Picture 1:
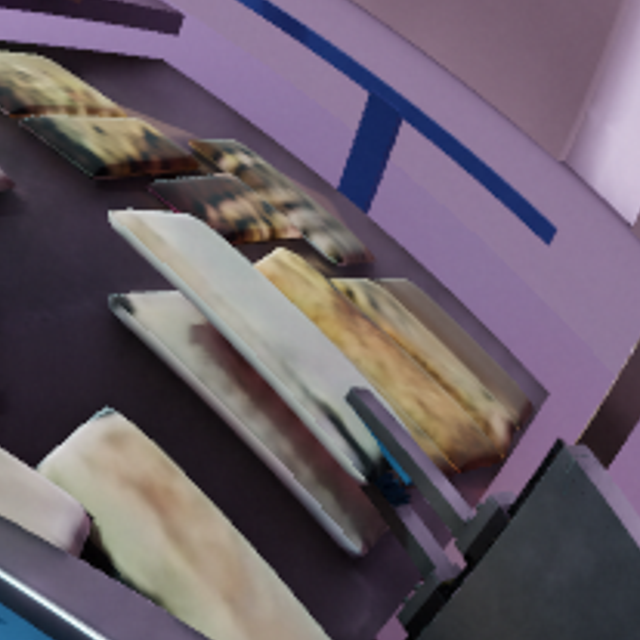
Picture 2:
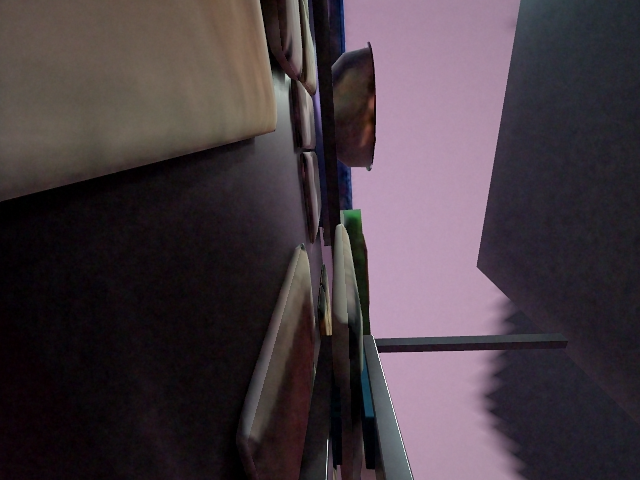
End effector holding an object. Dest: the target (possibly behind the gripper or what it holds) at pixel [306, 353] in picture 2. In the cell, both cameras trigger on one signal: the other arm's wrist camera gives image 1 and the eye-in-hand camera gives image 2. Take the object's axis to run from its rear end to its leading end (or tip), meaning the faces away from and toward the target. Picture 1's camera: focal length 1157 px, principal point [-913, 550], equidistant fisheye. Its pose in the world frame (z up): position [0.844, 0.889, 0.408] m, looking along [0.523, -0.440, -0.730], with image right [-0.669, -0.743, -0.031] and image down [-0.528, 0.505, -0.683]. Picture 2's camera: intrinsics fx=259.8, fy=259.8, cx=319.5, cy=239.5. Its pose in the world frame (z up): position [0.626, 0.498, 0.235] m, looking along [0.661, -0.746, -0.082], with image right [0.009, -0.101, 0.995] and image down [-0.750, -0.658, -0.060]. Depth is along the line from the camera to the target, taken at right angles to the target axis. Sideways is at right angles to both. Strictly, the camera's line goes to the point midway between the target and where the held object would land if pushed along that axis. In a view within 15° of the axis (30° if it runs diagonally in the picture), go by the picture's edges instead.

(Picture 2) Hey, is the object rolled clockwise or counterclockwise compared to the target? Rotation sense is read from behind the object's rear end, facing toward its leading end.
clockwise
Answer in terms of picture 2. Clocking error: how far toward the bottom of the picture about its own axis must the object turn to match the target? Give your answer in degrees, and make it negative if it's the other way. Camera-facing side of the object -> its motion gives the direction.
6
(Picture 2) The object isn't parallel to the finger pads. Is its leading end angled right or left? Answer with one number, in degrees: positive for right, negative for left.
-90
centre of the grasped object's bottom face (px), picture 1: [265, 342]
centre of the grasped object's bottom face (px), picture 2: [335, 309]
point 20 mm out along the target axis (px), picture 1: [298, 358]
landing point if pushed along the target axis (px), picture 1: [242, 381]
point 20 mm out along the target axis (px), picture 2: [334, 352]
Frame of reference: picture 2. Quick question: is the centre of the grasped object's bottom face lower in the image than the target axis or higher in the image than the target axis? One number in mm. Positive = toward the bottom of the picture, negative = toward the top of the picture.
-29
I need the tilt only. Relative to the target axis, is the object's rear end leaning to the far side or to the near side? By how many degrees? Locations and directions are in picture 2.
far side, 1 deg
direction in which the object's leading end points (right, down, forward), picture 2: [-1.00, 0.04, 0.08]
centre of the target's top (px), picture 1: [278, 391]
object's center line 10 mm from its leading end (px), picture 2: [349, 308]
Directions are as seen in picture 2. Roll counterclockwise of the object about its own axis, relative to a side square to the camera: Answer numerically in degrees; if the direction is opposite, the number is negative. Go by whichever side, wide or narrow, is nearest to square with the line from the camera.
32
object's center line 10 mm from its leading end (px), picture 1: [275, 324]
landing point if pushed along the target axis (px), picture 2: [303, 310]
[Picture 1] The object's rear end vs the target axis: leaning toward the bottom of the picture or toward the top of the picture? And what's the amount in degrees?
0 deg
